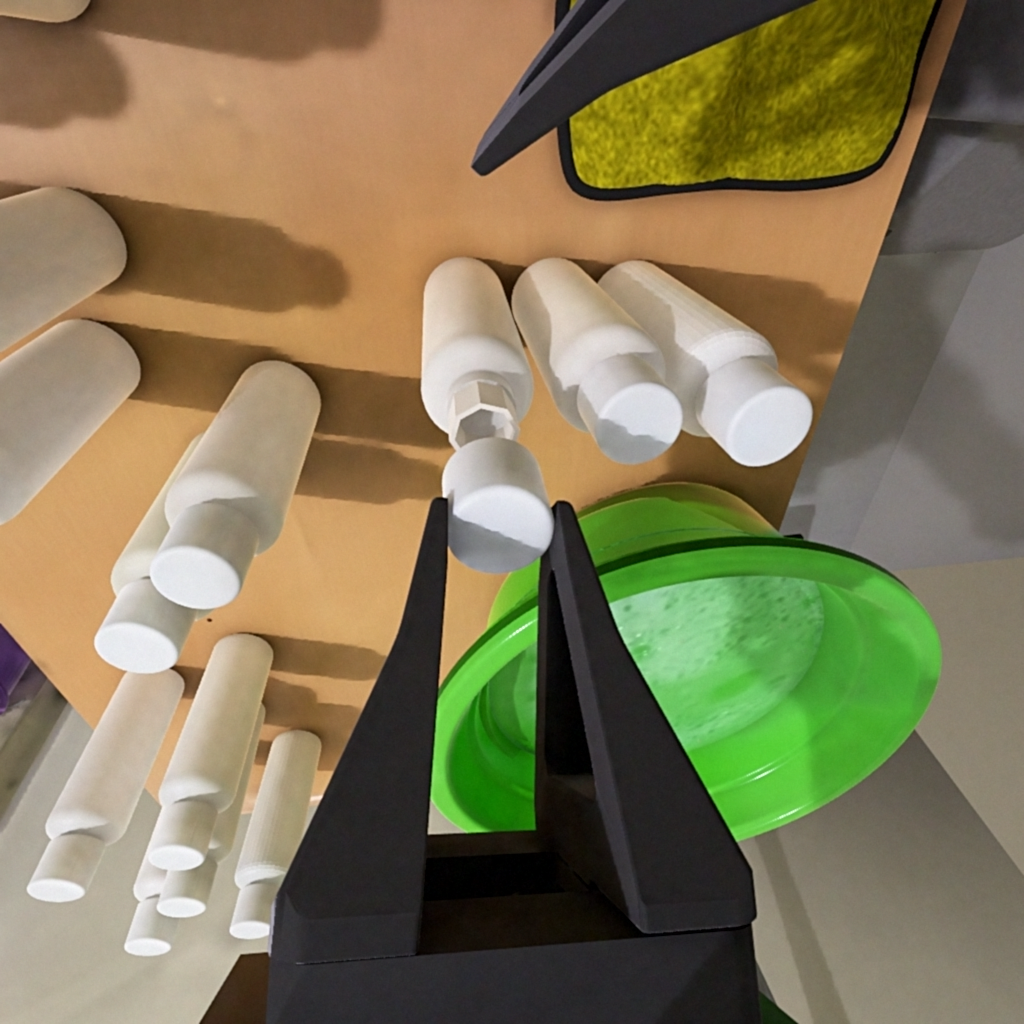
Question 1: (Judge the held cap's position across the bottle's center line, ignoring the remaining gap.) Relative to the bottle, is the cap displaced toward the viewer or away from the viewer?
Away from the viewer
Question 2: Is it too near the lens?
No
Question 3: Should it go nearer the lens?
Yes
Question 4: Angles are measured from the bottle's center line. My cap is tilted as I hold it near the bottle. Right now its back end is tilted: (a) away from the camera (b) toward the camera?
b
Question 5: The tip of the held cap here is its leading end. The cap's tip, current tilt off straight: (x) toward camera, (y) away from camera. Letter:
y
